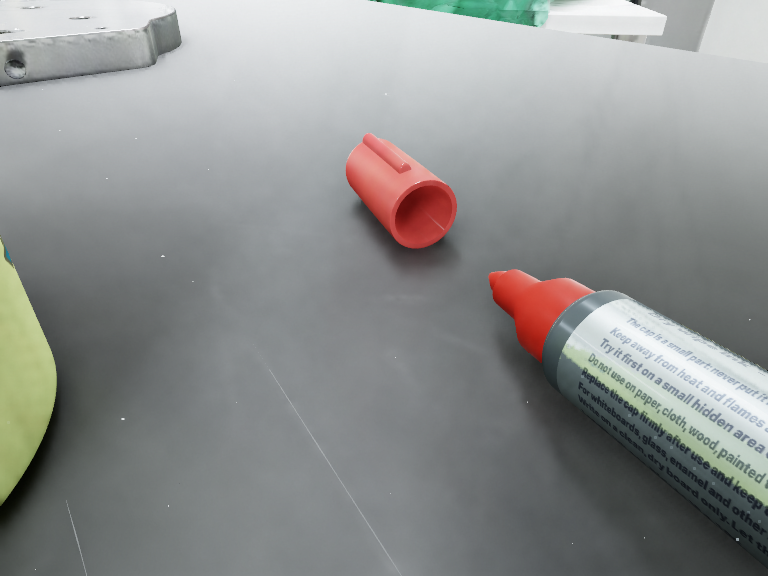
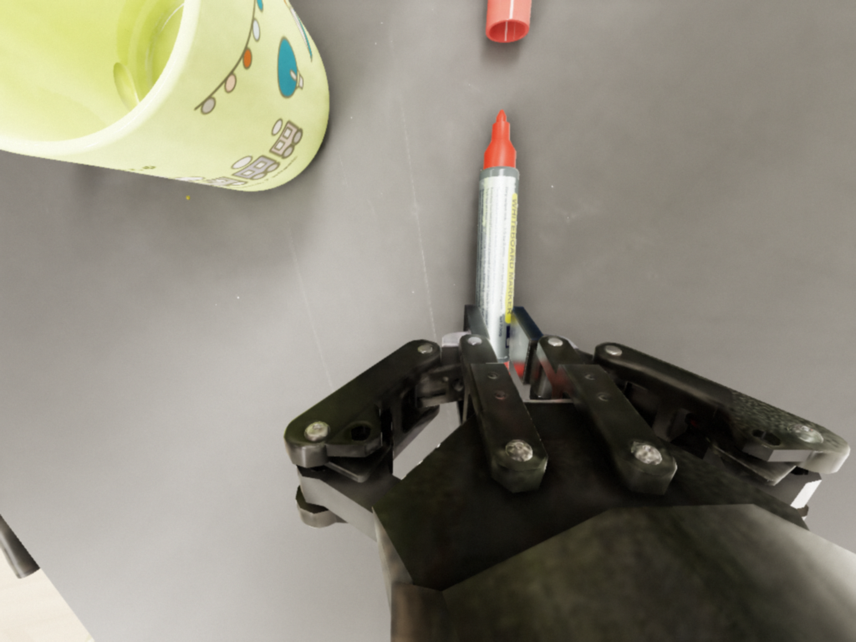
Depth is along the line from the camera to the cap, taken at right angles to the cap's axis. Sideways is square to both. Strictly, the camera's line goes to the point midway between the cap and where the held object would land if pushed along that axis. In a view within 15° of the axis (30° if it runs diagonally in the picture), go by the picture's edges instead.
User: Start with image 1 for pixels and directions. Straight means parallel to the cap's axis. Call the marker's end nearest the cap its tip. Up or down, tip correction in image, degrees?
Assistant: Up 6°
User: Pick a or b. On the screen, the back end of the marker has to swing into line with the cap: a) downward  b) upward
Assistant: a
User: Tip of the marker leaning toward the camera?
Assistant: No
